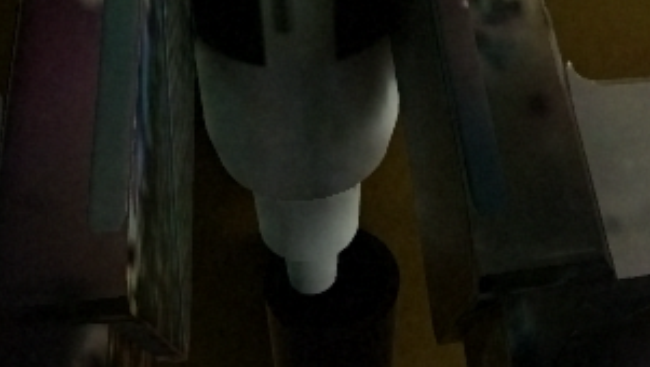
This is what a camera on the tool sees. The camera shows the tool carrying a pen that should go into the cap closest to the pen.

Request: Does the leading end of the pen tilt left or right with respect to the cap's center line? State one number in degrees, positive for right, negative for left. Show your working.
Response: Leading end at (312,273)
30 mm back along its center line: (299,52)
If it were straight, that would be at (302,49)
The difference has a component of 3.1 px left
At about 11.73 px/mm, that's 3.1 / 11.73 = 0.3 mm
Its tail end leans asin(0.3 / 30) = 1° that way, so its leading end points right
=> 1
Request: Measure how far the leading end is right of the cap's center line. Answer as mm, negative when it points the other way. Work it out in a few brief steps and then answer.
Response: Leading end at (312,273), cap at (332,278)
Gap along the axis ≈ 0.9 mm
Pushed straight in, it lands at (312,279)
Its miss has a component of 19.4 px left
Scale that way ≈ 9.51 px/mm
Offset = 19.4 / 9.51 = 2.0 mm
=> -2.0
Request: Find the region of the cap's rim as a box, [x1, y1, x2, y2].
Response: [277, 234, 386, 327]
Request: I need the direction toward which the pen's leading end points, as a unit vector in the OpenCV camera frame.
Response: [-0.02, 0.83, 0.56]
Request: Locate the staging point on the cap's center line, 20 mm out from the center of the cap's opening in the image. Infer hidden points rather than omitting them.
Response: (328,141)
